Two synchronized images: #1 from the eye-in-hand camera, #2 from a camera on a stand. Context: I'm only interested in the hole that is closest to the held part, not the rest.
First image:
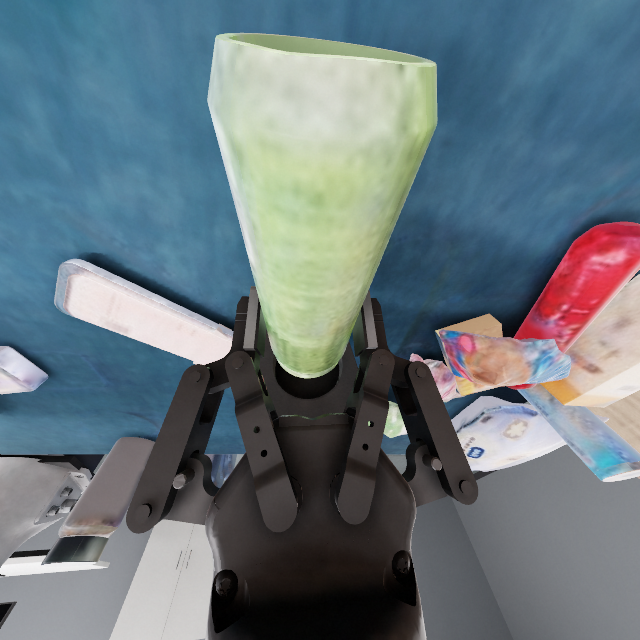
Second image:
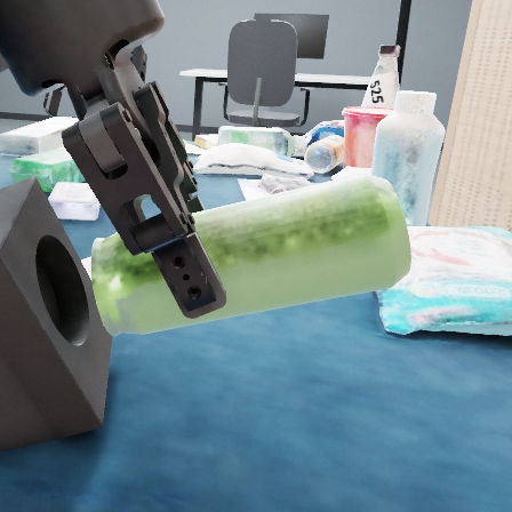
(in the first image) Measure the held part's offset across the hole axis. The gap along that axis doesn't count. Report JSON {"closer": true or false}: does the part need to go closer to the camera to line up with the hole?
{"closer": true}
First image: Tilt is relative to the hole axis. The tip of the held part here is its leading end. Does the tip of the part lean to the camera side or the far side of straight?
It leans to the camera side, by 7°.
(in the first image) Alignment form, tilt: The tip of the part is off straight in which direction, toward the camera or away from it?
The tip is off straight by 7° toward the camera.
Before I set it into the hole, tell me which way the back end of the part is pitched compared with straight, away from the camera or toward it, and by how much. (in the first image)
Away from the camera by 7°
